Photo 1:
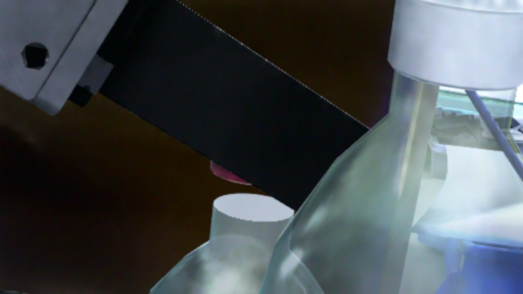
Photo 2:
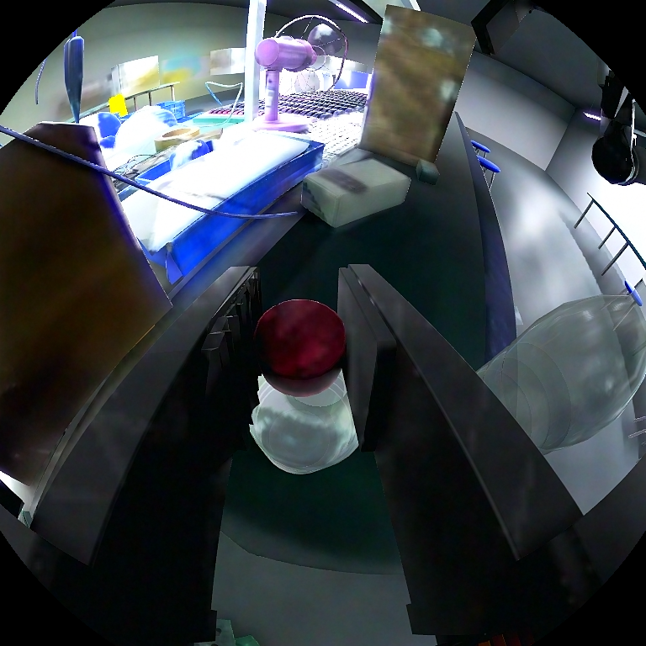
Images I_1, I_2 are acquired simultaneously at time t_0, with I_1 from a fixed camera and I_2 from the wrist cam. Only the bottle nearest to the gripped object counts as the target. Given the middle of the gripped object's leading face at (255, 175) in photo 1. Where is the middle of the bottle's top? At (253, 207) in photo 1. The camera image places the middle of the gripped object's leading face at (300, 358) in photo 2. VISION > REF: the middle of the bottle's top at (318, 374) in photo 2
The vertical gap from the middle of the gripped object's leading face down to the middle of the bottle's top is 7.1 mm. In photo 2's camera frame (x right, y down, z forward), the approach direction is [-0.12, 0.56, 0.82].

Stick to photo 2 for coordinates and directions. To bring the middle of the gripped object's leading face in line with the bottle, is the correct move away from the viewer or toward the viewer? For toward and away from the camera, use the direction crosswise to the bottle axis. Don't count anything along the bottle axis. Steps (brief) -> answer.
Photo 2: bottom at (300, 358), bottle at (318, 374)
Photo 1: bottom at (255, 175), bottle at (253, 207)
Let g be the gap along the axis, d the offset away from photo 2's camera, and s the offset to the right in photo 2
s ≈ -6.3 mm
In photo 2 it looks 3.2 mm out along the axis: 0.41 g + 0.91 d + 0.08 s = 3.2
In photo 1 it looks 8.8 mm out along the axis: 0.94 g + 0.07 d - 0.32 s = 8.8
Solving: g = 7.2 mm, d = 0.8 mm
Answer: toward
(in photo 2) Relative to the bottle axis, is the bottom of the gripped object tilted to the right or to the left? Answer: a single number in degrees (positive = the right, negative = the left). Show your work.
Bottom at (300, 358)
10 mm back along its center line: (300, 342)
If it were straight, that would be at (302, 342)
The difference has a component of 2.6 px to the left
At about 3.67 px/mm, that's 2.6 / 3.67 = 0.7 mm
Its tail end leans asin(0.7 / 10) = 4° that way, so its bottom points to the right
Answer: 4
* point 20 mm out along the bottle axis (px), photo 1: (262, 136)
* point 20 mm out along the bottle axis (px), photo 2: (326, 344)
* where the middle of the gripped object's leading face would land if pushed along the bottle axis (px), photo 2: (299, 368)
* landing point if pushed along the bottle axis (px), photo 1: (253, 199)
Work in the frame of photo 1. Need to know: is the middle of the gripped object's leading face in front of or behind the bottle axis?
behind
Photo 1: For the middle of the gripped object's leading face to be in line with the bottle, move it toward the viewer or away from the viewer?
toward
